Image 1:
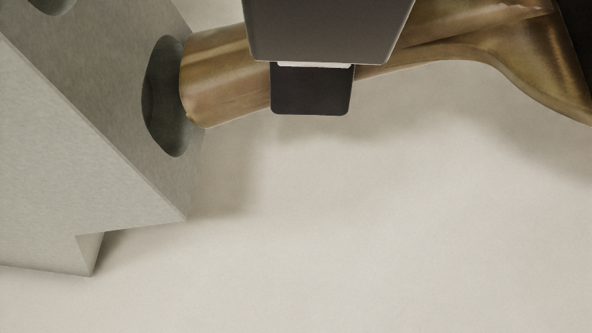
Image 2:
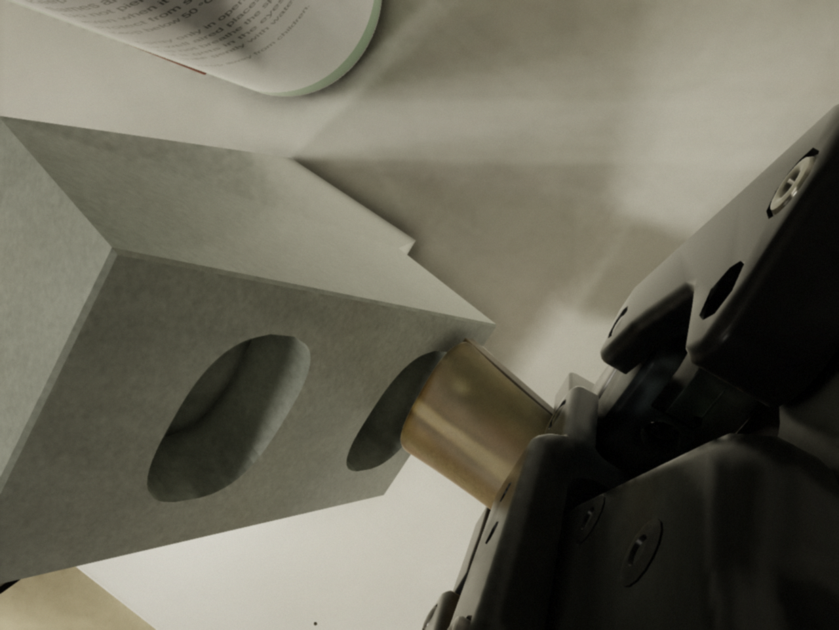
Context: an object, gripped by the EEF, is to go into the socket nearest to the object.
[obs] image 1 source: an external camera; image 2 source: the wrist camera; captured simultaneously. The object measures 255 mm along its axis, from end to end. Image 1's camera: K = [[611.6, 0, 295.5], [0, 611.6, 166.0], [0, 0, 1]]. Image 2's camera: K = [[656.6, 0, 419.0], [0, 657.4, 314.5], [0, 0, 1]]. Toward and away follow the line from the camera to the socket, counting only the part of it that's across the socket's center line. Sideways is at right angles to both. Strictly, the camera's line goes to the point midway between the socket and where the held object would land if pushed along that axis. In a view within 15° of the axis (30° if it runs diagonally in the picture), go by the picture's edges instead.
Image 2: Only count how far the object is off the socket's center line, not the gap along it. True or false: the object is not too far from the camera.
False

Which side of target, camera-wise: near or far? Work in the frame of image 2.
Far.

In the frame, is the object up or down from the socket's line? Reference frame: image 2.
It's up from the line in the frame.

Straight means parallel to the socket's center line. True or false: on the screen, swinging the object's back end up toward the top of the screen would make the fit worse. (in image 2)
True

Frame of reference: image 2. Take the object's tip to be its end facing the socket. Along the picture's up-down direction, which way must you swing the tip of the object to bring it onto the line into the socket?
Upward
